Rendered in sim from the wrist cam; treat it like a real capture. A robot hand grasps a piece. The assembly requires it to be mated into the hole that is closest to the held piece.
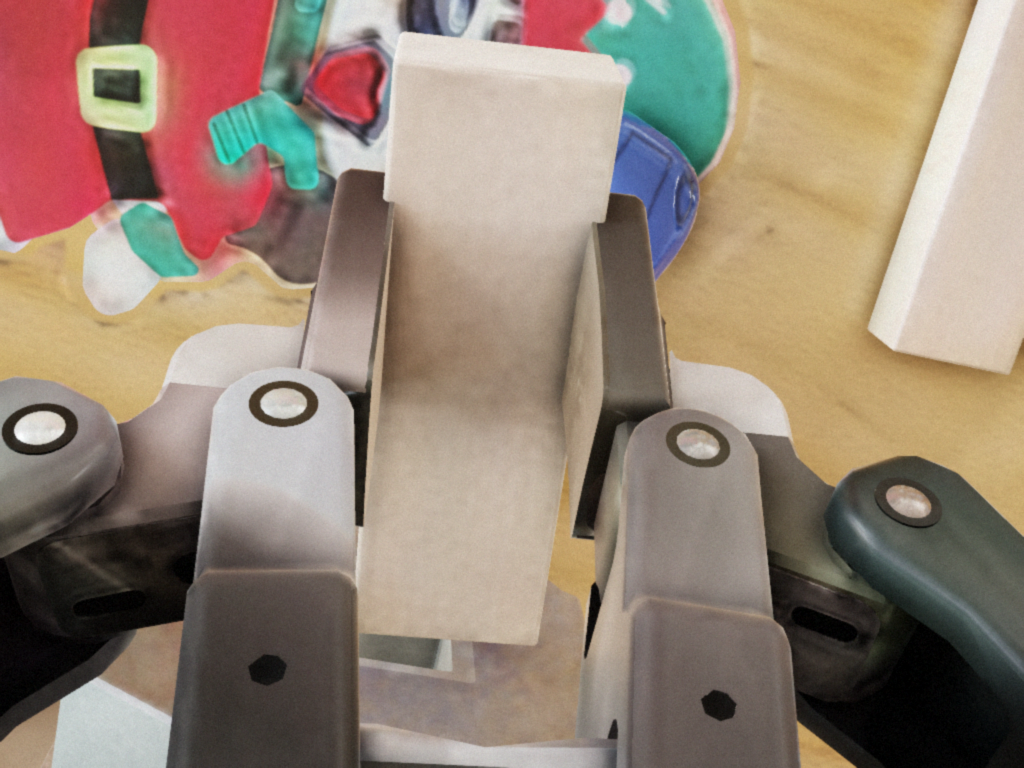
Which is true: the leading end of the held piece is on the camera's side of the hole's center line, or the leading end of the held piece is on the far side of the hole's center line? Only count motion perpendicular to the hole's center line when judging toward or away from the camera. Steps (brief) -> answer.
Leading end at [445, 607], hole at [358, 625]
Gap along the axis ≈ 9.5 mm
Pushed straight in, it lands at [431, 666]
Its miss has a component of 24.6 px towards the camera
Scale that way ≈ 3.66 px/mm
Offset = 24.6 / 3.66 = 6.7 mm
=> Camera's side
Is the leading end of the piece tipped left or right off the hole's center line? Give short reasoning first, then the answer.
Leading end at [445, 607]
50 mm back along its center line: [485, 271]
If it were straight, that would be at [528, 259]
The difference has a component of 41.3 px left
At about 8.19 px/mm, that's 41.3 / 8.19 = 5.0 mm
Its rear end leans asin(5.0 / 50) = 6° that way, so its leading end points right
=> Right
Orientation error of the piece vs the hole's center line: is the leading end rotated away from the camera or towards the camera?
Away
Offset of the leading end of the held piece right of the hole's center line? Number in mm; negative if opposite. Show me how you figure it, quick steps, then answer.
Leading end at [445, 607], hole at [358, 625]
Gap along the axis ≈ 9.5 mm
Pushed straight in, it lands at [431, 666]
Its miss has a component of 79.7 px right
Scale that way ≈ 7.04 px/mm
Offset = 79.7 / 7.04 = 11.3 mm
=> 11.3
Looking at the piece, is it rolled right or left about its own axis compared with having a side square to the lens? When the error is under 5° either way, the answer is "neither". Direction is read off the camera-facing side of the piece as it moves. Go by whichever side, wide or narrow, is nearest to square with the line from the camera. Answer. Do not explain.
neither
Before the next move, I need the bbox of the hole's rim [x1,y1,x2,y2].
[257, 582, 452, 672]
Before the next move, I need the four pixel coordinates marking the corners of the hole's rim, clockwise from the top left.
[270, 582], [449, 611], [452, 672], [257, 641]
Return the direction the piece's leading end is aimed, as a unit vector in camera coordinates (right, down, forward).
[-0.12, 0.88, 0.45]
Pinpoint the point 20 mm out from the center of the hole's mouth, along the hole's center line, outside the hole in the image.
[385, 501]
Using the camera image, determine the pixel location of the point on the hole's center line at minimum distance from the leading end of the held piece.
[371, 568]
